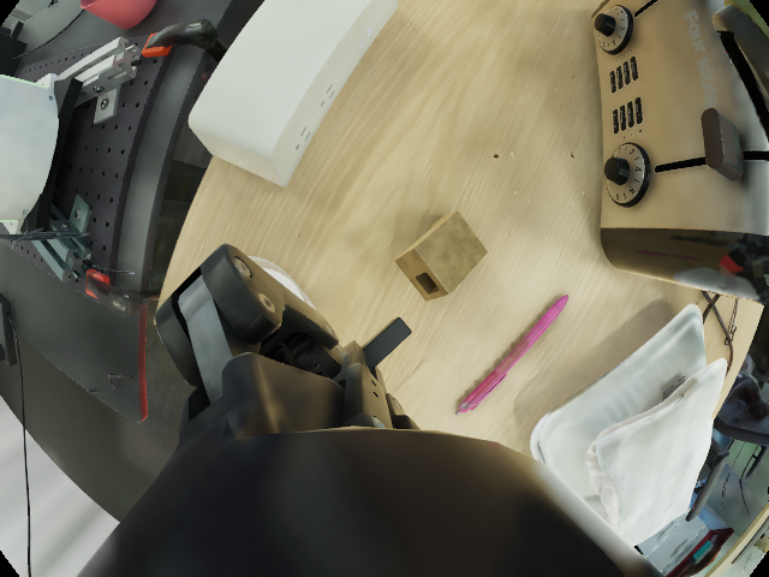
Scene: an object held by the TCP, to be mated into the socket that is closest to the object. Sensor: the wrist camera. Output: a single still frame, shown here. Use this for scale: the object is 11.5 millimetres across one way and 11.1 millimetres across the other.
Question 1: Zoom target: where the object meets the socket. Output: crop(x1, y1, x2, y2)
crop(340, 250, 480, 390)
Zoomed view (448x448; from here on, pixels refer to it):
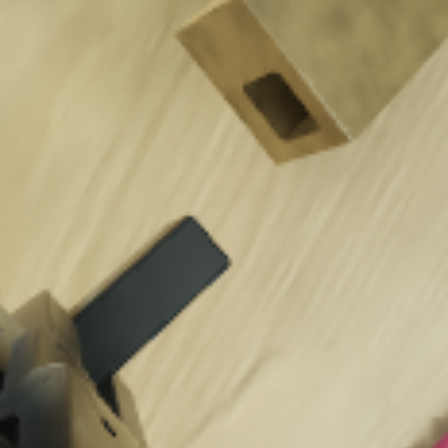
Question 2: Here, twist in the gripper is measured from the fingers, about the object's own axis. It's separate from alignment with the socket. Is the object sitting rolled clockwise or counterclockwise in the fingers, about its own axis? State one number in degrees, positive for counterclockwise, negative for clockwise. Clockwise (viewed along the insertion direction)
6.6
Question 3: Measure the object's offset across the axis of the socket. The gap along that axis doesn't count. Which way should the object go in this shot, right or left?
It should go left.
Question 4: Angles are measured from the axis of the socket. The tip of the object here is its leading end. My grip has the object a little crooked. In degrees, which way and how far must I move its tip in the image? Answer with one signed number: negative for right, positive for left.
2.5°
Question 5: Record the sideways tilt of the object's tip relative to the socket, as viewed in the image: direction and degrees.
Right, 2.5°
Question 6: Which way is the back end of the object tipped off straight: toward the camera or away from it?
The back end is tipped away from the camera.
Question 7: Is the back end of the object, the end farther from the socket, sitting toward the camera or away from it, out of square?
Away from it
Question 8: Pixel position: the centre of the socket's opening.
(280, 107)
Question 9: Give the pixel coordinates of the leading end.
(203, 240)
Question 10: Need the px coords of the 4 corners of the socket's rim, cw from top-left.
(239, 86), (276, 69), (322, 129), (283, 142)
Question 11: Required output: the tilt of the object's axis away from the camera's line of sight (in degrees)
71.1
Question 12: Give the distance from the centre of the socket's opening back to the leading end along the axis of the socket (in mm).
30
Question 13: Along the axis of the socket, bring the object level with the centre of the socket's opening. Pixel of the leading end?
(307, 133)
